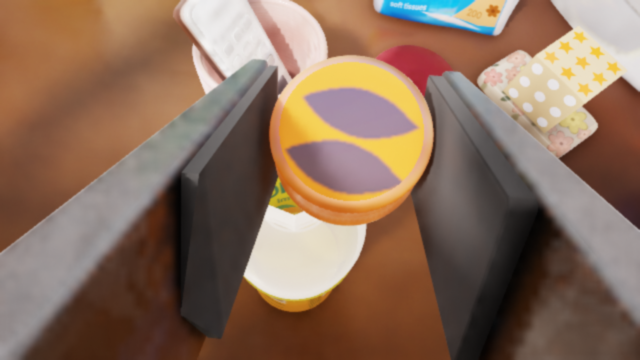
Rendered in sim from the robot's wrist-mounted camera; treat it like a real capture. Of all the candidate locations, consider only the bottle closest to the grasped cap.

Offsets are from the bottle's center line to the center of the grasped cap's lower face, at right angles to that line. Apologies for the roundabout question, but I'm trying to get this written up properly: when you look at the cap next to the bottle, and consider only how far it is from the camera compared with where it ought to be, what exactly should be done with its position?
Move it farther from the camera
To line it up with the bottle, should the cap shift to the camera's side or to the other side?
the other side
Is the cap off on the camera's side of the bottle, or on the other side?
the camera's side
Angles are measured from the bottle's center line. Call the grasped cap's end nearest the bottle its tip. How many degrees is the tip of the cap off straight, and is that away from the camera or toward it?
10°, away from the camera
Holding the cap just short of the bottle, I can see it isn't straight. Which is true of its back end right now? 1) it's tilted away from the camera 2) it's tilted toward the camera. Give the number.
2
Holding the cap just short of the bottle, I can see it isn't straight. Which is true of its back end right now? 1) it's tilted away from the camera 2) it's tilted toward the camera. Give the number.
2
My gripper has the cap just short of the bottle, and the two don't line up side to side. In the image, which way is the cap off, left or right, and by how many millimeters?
Right, 13.4 mm
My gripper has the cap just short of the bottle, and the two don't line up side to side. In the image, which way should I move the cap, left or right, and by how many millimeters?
Left, 13.4 mm
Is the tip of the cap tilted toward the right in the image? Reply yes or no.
yes
